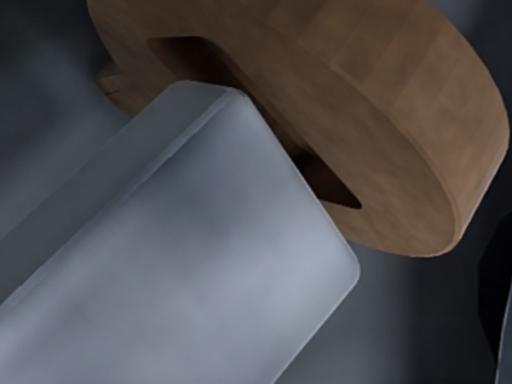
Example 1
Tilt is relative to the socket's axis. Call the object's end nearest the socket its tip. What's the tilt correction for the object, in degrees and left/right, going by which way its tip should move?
9° left

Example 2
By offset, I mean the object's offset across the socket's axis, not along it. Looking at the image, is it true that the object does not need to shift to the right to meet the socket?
Yes

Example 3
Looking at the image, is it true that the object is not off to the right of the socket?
No

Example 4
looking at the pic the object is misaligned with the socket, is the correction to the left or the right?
to the left
